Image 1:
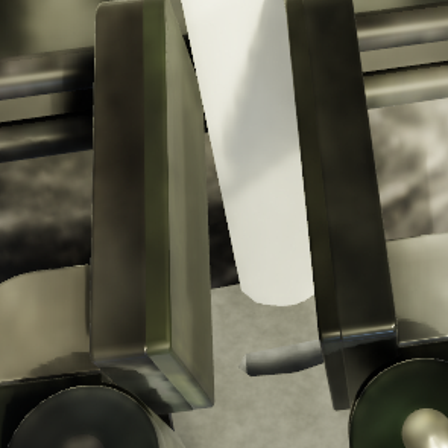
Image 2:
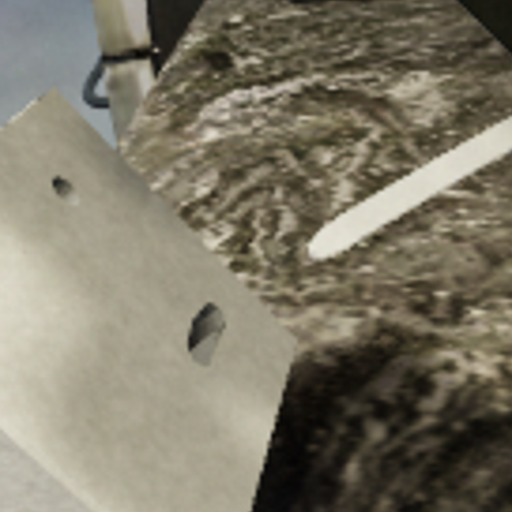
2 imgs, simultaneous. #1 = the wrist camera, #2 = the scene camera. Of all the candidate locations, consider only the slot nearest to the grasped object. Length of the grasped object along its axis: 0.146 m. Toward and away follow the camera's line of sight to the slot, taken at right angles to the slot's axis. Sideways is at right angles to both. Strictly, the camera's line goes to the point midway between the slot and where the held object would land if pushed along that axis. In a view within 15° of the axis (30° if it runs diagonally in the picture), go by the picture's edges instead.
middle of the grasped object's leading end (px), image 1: [294, 300]
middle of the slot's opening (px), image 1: [289, 359]
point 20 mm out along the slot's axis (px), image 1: [291, 296]
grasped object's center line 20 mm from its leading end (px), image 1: [272, 212]
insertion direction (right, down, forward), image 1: [-0.05, 0.56, 0.83]
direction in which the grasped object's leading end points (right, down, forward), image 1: [0.10, 0.62, 0.78]
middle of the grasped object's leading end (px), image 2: [311, 250]
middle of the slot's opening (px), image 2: [205, 331]
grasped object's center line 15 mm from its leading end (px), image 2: [412, 188]
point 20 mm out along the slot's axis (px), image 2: [318, 245]
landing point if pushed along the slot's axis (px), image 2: [204, 332]
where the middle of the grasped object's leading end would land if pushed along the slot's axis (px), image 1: [292, 359]

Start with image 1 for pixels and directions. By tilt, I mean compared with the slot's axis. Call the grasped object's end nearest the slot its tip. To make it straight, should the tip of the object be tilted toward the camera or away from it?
The tip should be tilted 5° away from the camera.

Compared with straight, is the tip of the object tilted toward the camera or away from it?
The tip is tilted 5° toward the camera.

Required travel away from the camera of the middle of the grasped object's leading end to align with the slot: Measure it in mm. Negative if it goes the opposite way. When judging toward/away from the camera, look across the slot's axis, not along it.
0.0

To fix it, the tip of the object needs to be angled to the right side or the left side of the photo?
It needs to be angled to the left side.

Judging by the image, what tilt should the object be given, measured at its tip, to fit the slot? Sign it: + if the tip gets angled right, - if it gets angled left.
-9°
